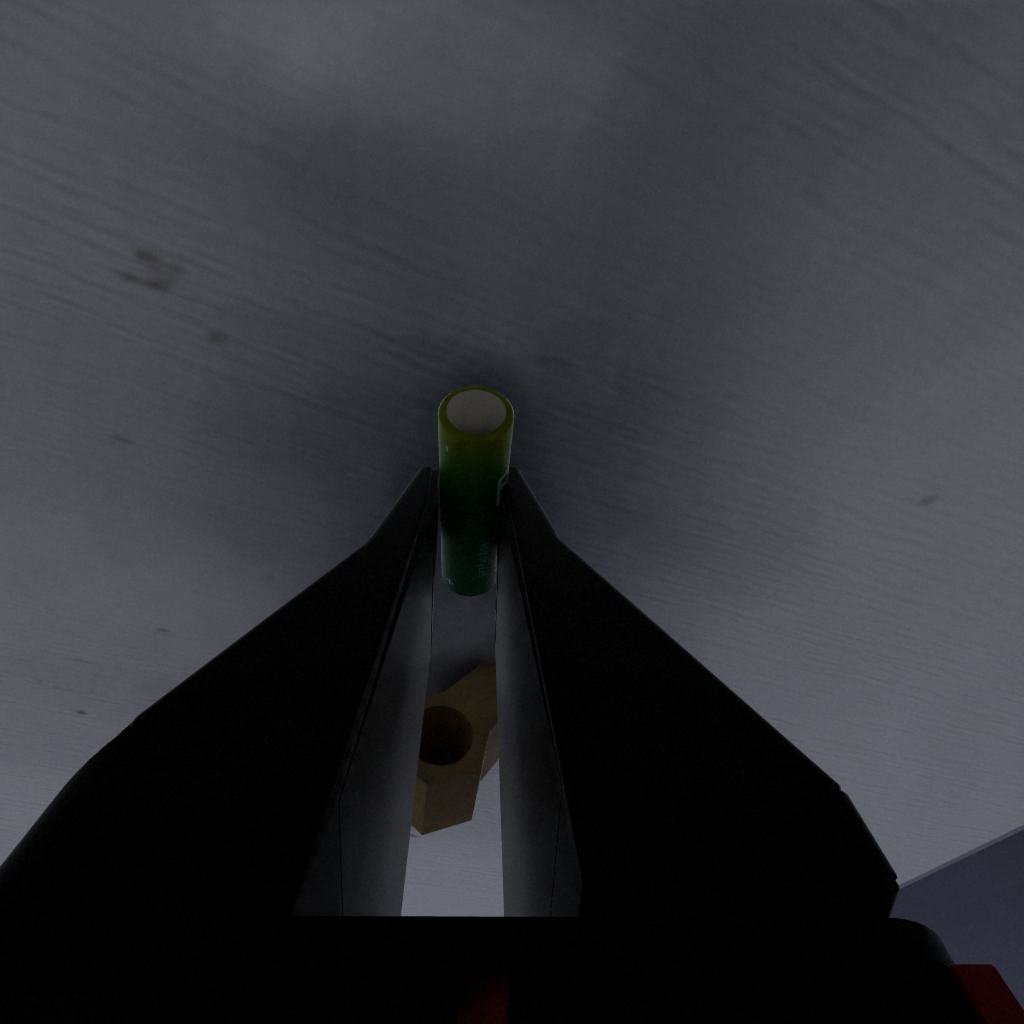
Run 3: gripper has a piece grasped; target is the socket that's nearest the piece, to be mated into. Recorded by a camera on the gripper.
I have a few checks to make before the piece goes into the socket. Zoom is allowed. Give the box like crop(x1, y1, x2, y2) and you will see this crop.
crop(160, 320, 670, 830)
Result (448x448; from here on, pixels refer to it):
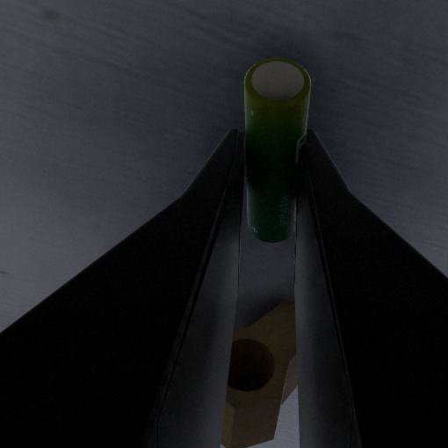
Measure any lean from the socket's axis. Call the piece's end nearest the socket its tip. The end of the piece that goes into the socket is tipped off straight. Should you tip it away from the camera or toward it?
toward
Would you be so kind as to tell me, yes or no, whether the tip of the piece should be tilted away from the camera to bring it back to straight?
No
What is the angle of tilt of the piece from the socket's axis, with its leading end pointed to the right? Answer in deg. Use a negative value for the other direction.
+3
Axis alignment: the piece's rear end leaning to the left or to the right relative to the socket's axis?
Left
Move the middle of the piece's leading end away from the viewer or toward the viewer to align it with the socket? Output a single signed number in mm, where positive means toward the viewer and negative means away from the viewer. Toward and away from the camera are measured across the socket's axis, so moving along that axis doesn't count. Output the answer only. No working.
+7
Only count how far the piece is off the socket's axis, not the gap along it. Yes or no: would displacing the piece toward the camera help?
Yes
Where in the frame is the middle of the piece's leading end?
(272, 225)
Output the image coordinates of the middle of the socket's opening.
(246, 364)
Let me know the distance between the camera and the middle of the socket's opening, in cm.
16.8 cm
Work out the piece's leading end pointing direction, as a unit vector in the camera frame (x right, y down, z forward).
[-0.07, 0.57, 0.82]
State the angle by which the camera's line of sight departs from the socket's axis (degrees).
30°
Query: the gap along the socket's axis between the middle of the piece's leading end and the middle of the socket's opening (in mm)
45 mm
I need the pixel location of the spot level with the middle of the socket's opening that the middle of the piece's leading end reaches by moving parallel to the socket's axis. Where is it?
(257, 341)
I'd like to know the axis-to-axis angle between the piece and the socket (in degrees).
12°
